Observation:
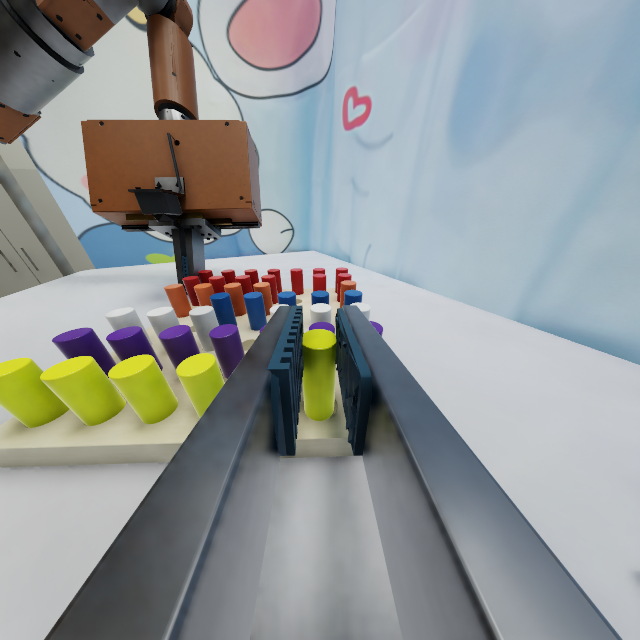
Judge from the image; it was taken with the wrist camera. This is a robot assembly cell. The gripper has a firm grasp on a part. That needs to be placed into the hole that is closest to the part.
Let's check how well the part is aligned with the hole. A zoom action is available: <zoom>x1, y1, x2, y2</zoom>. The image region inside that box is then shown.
<zoom>240, 290, 400, 450</zoom>
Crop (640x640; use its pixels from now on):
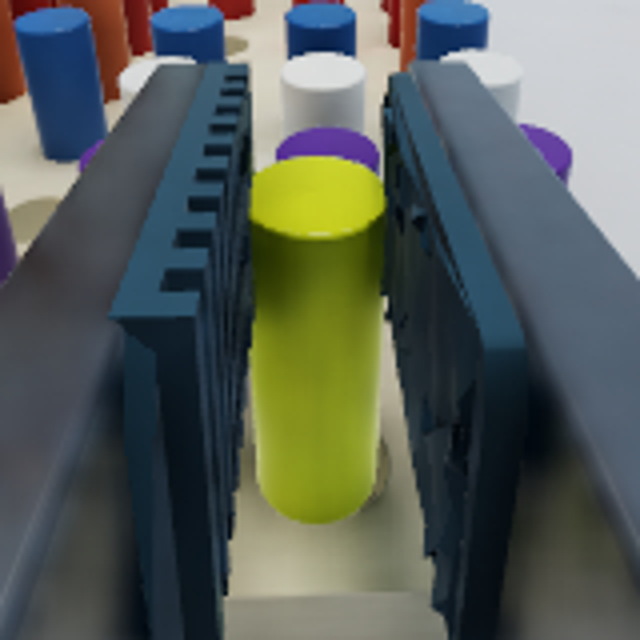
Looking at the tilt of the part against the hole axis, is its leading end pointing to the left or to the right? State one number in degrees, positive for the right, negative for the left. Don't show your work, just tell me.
-0.6
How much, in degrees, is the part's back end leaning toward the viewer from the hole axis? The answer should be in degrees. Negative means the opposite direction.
-1.2
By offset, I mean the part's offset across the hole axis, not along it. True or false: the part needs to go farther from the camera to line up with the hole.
True
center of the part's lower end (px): (316, 471)
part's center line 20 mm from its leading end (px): (316, 348)
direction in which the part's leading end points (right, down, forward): [0.00, 0.89, 0.46]
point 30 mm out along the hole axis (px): (330, 271)
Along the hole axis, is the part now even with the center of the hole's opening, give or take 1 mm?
yes
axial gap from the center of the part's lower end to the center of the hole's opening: 0 mm
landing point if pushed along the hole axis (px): (316, 473)
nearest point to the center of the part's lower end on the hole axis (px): (332, 458)
